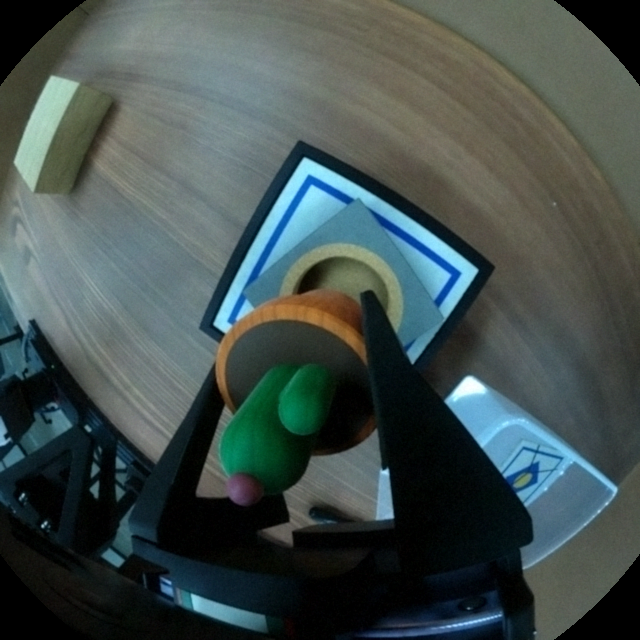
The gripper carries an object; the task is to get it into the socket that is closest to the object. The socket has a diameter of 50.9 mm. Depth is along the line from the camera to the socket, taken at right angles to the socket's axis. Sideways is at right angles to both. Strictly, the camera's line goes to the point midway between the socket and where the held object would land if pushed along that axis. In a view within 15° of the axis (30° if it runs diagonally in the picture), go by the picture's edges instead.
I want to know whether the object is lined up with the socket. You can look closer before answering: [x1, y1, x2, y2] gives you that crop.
[130, 170, 520, 560]
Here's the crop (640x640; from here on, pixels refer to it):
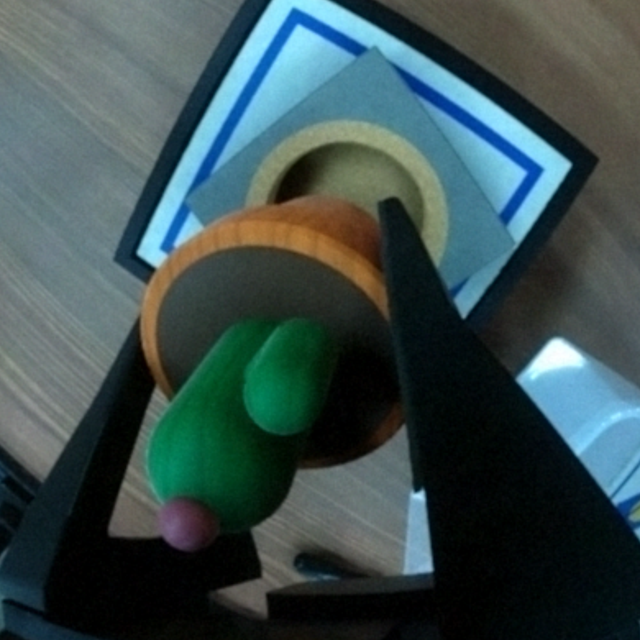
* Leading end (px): [322, 266]
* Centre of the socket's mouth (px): [344, 225]
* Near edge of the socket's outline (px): [377, 147]
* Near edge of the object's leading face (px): [349, 200]
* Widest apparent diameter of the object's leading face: 145 px
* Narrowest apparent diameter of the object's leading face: 133 px
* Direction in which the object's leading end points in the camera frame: [0.20, -0.31, 0.93]

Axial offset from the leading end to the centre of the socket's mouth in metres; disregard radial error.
Unclear from nearly end-on: probably 0.0000 to 0.0140 m. A side view would settle it.
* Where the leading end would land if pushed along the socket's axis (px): [324, 261]

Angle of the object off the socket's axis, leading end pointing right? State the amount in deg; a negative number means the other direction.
+1.3

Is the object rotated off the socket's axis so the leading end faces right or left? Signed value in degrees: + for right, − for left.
+1.3

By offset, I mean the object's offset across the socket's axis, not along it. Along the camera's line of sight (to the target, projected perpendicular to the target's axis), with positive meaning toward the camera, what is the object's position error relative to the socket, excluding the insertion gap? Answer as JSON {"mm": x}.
{"mm": -13.3}

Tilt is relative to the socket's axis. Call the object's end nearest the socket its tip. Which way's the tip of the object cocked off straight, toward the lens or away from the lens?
Toward

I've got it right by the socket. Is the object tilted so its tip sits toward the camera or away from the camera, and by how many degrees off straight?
Tip toward the camera, 4.9°
